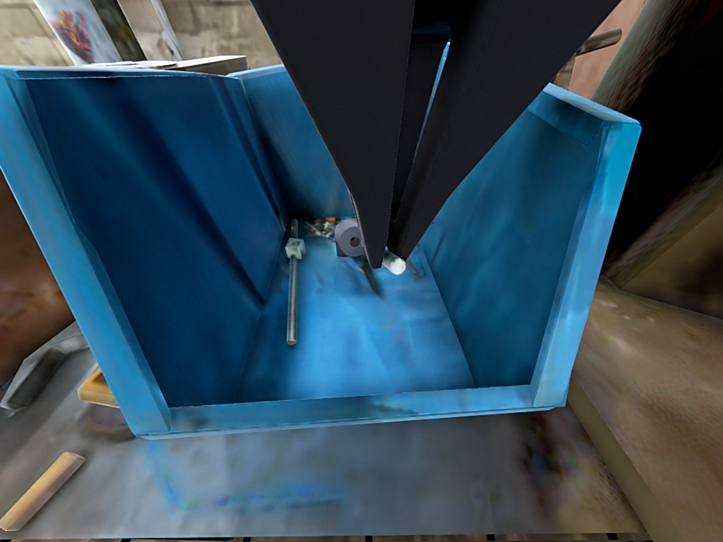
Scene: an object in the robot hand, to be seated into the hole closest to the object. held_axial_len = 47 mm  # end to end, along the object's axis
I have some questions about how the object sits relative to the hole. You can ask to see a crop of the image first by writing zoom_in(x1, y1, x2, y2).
zoom_in(320, 180, 420, 280)
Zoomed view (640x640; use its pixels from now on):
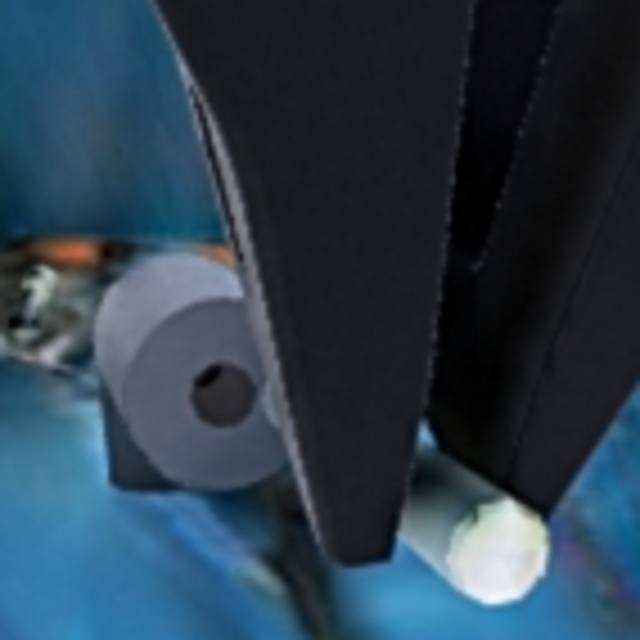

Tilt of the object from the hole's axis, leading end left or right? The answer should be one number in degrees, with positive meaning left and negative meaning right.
-1

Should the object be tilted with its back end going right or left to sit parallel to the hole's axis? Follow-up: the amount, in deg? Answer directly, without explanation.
Right, 1°

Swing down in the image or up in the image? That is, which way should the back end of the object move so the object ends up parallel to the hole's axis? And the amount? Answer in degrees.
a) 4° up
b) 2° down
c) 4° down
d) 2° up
c

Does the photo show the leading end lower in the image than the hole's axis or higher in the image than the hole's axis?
Higher

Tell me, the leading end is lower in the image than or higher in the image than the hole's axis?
Higher

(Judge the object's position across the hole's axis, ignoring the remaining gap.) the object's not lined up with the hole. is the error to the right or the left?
to the right

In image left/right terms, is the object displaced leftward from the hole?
No

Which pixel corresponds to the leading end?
[294, 397]

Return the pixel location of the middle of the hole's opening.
[223, 395]

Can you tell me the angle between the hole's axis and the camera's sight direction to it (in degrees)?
17°

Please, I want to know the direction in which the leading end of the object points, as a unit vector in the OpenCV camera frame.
[-0.19, -0.27, 0.94]

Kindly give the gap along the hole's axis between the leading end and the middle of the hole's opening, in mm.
25 mm

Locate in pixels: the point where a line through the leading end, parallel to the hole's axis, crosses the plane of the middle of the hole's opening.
[233, 335]

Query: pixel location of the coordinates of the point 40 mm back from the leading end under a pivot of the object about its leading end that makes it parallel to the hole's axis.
[463, 568]
